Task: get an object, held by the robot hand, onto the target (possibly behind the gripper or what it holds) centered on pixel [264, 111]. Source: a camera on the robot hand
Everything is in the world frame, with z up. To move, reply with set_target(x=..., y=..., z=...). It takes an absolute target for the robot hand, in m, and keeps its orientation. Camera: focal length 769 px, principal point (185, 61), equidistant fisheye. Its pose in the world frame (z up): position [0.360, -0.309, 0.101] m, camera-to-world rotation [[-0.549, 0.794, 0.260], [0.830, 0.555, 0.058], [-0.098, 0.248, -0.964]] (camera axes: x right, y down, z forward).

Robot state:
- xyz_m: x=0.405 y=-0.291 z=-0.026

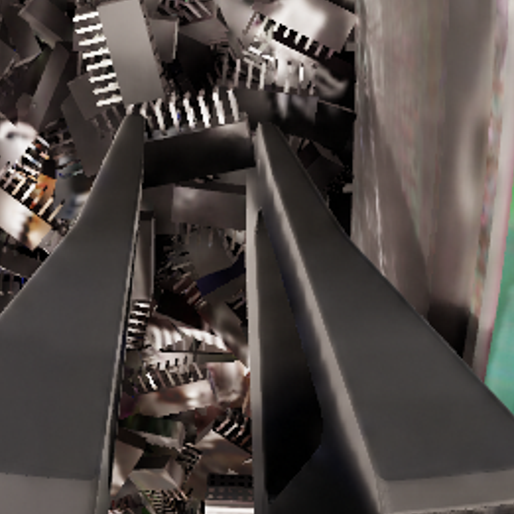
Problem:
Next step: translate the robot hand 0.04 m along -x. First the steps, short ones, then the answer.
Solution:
Now at x=0.405 y=-0.291 z=-0.026
Move by x=-0.040 y=0.000 z=0.000
x: 0.405 - 0.040 = 0.365
y: -0.291 + 0.000 = -0.291
z: -0.026 + 0.000 = -0.026
Final answer: set_target(x=0.365, y=-0.291, z=-0.026)
